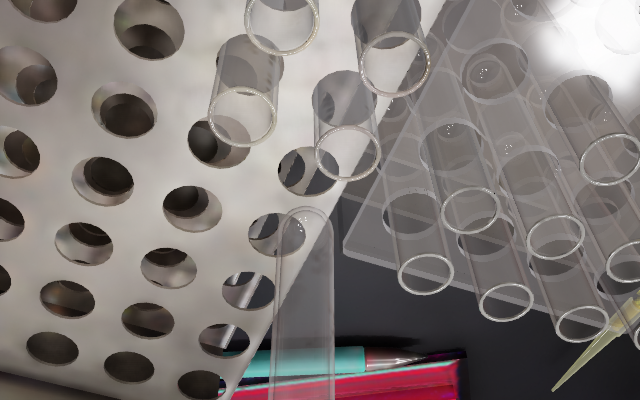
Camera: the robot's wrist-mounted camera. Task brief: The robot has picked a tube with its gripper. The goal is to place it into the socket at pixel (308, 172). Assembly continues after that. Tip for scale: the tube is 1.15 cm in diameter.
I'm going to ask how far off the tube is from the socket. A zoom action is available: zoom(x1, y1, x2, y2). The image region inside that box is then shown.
zoom(140, 60, 480, 400)
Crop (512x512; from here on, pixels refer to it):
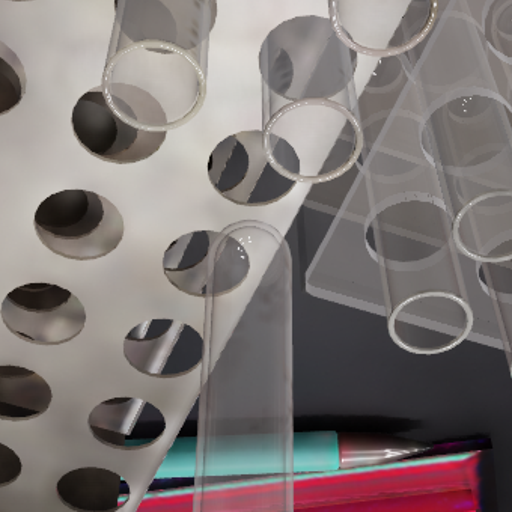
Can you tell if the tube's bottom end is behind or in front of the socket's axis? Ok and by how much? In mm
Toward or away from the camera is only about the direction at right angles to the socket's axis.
behind, 9.0 mm
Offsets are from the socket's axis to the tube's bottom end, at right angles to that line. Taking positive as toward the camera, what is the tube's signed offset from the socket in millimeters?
-9.0 mm
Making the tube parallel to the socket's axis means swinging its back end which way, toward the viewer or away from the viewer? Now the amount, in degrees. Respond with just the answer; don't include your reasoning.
toward, 10.0 degrees
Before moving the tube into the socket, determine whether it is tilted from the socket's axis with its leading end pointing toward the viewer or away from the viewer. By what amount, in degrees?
toward, 10.0 degrees
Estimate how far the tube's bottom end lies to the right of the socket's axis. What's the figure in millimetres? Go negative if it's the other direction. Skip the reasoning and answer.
-0.5
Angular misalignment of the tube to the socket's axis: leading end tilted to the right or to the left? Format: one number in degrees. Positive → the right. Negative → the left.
1.5
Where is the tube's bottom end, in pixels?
(250, 230)
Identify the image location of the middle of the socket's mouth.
(253, 169)
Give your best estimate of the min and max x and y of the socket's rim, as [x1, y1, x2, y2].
[207, 130, 300, 206]
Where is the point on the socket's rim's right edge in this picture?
(300, 168)
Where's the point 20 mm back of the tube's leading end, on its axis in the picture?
(247, 345)
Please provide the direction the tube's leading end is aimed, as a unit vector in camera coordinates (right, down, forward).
[0.01, -0.73, 0.68]
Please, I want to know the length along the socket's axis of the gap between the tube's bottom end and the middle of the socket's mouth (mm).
2.1 mm
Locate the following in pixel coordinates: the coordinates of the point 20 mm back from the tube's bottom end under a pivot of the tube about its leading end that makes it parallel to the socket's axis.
(251, 326)
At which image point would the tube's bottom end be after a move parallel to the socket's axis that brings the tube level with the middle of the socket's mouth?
(250, 221)
